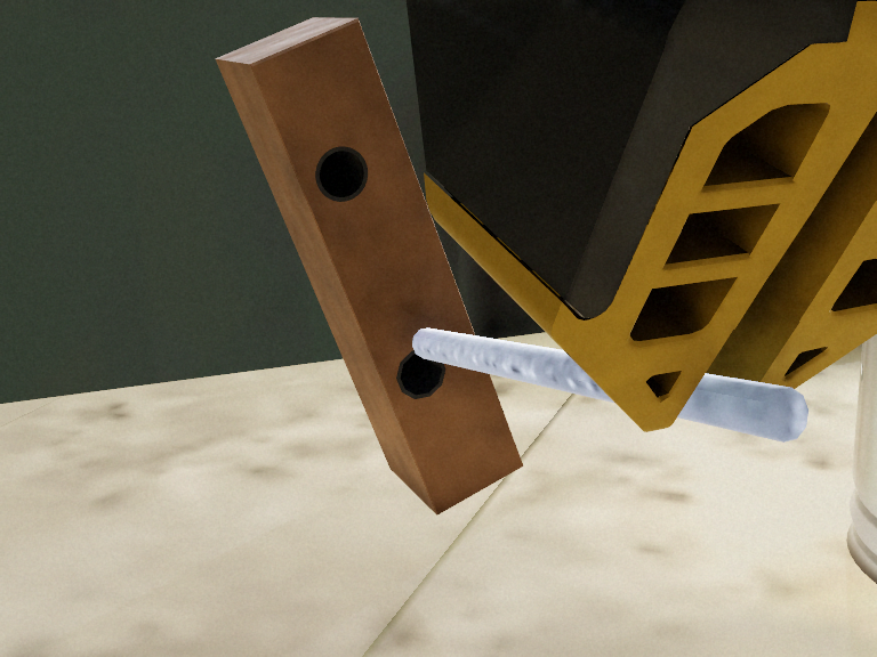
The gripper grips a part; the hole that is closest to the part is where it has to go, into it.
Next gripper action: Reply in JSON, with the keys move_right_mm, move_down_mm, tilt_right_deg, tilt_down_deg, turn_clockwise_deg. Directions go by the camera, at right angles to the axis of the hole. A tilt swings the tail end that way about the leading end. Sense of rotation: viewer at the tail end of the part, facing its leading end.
{"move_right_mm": 0.5, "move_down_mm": 7.6, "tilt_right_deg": 0, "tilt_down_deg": 11, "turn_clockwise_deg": 0}
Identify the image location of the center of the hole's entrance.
[421, 373]
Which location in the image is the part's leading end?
[425, 343]
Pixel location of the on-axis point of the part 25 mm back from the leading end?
[475, 353]
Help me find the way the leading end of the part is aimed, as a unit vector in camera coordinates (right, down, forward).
[-0.38, -0.06, 0.92]
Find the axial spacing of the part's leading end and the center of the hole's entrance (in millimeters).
3.1
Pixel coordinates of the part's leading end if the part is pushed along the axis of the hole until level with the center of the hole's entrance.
[419, 339]
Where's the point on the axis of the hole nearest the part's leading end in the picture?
[427, 378]
